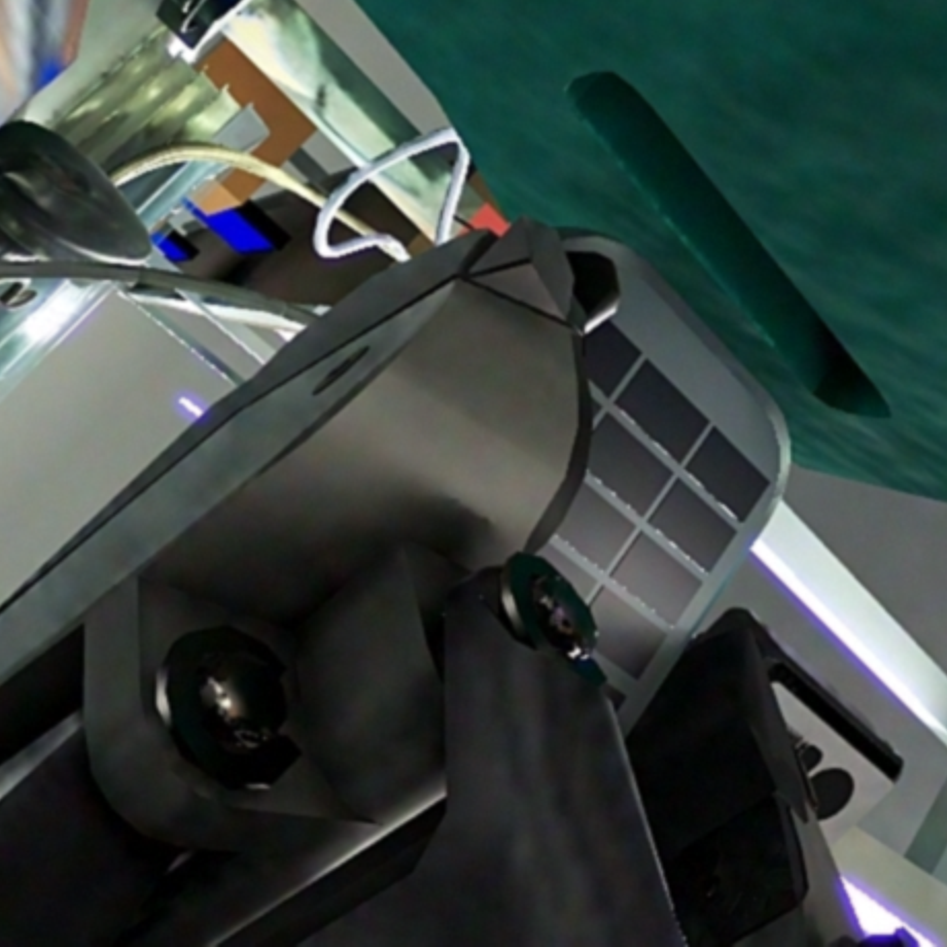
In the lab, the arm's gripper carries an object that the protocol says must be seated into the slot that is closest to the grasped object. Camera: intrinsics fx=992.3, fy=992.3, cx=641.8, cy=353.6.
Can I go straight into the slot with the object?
No. Swing the object's back end 4° toward the viewer, pivoting on its leading end. Turn it 5° anticlockwise, as seen from its back end. Move the object 18.8 mm toward the viewer. Then push it straight in.
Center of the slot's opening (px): (737, 263)
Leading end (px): (693, 323)
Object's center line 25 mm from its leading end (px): (579, 479)
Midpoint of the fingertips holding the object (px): (527, 517)
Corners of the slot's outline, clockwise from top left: (551, 87), (617, 63), (904, 422), (824, 409)
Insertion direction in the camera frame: [0.58, -0.75, 0.31]
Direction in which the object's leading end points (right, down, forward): [0.58, -0.78, 0.24]
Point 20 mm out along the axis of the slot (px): (633, 400)
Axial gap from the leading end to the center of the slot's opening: 1.6 mm
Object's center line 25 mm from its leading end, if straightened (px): (577, 475)
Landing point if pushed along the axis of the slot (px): (700, 314)
